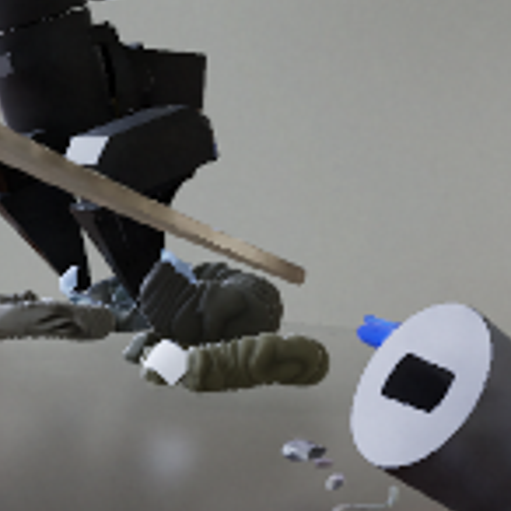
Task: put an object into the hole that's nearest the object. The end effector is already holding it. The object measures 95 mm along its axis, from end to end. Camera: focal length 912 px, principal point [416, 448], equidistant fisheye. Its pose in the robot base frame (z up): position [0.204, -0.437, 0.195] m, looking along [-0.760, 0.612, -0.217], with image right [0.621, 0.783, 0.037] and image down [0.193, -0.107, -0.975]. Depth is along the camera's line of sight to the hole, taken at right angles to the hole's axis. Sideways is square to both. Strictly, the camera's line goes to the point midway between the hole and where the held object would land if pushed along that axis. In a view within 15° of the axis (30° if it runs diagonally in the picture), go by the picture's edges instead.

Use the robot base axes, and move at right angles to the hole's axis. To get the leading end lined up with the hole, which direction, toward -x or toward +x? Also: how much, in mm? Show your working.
Move toward the bottom of the picture ≈ 1.7 mm, along [-0.26, -0.50, -0.83]
Move further from the camera ≈ -5.6 mm, along [-0.97, 0.13, 0.22]
x: 1.7 × -0.26 + -5.6 × -0.97 = 5.0 mm
So: +x, 5.0 mm
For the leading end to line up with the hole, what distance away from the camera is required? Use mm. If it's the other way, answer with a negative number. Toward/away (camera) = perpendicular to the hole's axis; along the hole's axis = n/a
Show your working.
Leading end at [304, 279], hole at [417, 382]
Gap along the axis ≈ 12.5 mm
Pushed straight in, it lands at [399, 347]
Its miss has a component of 35.6 px further from the camera
Scale that way ≈ 6.33 px/mm
Offset = 35.6 / 6.33 = 5.6 mm
So: -5.6
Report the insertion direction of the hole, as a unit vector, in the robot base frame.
[0.00, 0.86, -0.52]
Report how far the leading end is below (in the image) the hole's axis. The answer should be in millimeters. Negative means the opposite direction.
-1.7
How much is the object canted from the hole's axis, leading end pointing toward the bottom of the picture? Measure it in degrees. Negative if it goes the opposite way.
-8
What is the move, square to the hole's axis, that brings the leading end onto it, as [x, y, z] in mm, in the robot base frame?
[5.0, -1.6, -2.6]
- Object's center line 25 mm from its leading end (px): [50, 160]
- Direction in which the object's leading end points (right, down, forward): [0.72, 0.28, 0.64]
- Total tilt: 8°
